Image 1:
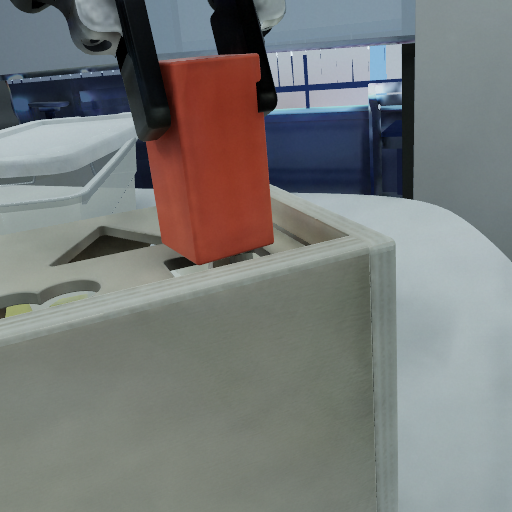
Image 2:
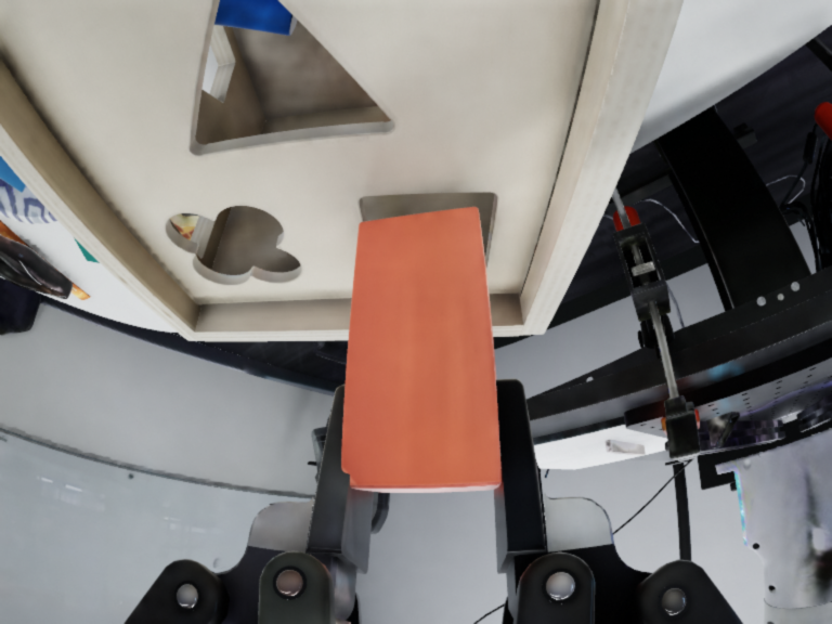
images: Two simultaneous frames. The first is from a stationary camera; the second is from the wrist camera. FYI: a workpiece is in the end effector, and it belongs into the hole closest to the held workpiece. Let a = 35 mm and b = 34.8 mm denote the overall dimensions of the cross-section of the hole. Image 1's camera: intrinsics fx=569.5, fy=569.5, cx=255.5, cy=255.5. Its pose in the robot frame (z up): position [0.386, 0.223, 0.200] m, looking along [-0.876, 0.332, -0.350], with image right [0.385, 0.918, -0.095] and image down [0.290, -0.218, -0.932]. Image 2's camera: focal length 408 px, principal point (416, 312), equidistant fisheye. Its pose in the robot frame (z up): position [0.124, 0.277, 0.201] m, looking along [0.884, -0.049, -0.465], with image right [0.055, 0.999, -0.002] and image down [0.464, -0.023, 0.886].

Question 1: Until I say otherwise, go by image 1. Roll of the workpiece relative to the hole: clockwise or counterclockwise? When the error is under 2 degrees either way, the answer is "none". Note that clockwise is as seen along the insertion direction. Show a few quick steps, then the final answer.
Across its leading end, its midline runs from (178, 254) to (252, 234)
Matched to the hole, that would run from (176, 253) to (255, 235)
So it's rolled about 9° counterclockwise
Answer: counterclockwise

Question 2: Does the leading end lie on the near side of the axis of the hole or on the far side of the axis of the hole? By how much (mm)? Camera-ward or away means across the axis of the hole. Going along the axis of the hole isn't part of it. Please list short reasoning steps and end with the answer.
Image 1: leading end at (216, 244), hole at (224, 265)
Image 2: leading end at (428, 247), hole at (429, 237)
Let g be the gap along the axis, d the offset away from image 1's camera, and s the offset to the right in image 1
s ≈ -1.7 mm
In image 1 it looks 7.4 mm out along the axis: 0.93 g + 0.36 d = 7.4
In image 2 it looks 2.5 mm out along the axis: 0.79 g - 0.59 d + 0.17 s = 2.5
Solving: g = 6.4 mm, d = 3.9 mm
Answer: 3.9 mm to the far side

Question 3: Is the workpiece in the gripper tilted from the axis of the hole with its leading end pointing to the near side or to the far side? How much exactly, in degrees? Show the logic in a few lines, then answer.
If it were straight, the workpiece would be seen about 71° from end-on
It's seen about 71° from end-on
Its rear end leans 71 - 71 = 0°
Answer: 0 degrees

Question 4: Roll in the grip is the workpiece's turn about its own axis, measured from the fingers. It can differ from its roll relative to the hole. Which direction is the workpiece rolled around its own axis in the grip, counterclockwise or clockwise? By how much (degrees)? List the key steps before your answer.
Across its leading end, its midline runs from (178, 254) to (252, 234)
Square in the fingers, that would run from (176, 253) to (254, 235)
So it's rolled about 7° counterclockwise
Answer: 7 degrees counterclockwise

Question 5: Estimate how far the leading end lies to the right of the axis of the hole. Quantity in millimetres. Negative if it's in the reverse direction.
-1.7
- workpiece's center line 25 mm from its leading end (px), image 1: (208, 172)
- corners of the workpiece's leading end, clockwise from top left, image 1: (161, 244), (232, 225), (275, 244), (198, 267)
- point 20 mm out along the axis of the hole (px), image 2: (431, 300)
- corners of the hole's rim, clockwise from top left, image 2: (357, 197), (498, 192), (486, 270), (376, 273)
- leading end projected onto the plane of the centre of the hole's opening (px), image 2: (427, 228)
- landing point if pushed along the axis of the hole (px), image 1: (219, 261)
